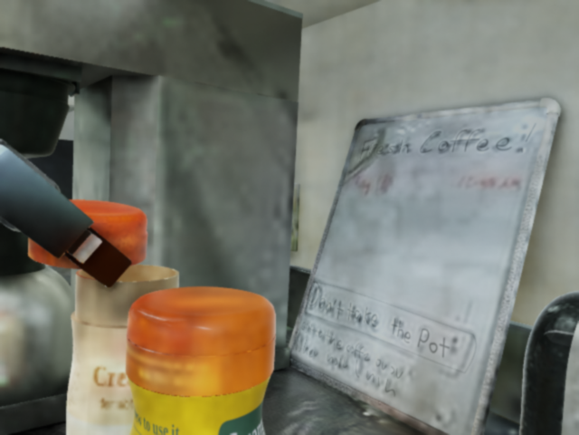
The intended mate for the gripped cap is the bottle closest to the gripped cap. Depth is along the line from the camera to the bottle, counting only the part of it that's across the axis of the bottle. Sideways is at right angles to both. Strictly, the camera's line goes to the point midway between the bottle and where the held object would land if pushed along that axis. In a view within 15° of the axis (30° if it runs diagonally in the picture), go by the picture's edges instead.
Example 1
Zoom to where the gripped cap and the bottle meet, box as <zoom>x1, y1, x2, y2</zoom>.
<zoom>0, 120, 280, 400</zoom>
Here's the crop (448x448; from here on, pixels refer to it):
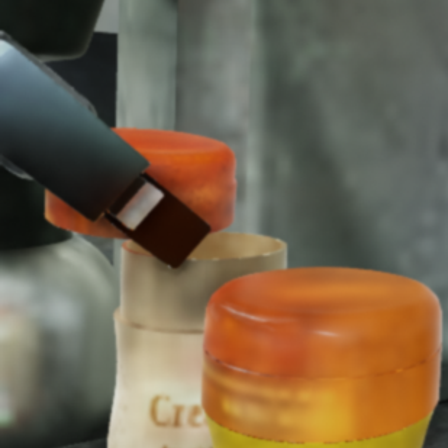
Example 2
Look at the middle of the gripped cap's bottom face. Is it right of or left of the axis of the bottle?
Left
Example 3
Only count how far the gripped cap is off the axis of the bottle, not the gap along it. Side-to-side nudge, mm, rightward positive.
26 mm
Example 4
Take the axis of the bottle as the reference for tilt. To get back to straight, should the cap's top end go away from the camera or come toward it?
Away
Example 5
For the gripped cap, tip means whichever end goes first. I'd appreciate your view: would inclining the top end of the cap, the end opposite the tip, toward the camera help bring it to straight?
No
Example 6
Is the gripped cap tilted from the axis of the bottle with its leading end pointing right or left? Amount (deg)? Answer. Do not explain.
Left, 2.0°
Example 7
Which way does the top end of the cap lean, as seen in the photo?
Right
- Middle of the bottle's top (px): (207, 244)
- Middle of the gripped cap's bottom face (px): (143, 215)
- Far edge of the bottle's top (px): (204, 230)
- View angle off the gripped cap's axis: 75.1°
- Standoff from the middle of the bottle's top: 12 mm
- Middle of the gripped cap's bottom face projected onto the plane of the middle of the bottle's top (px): (142, 243)
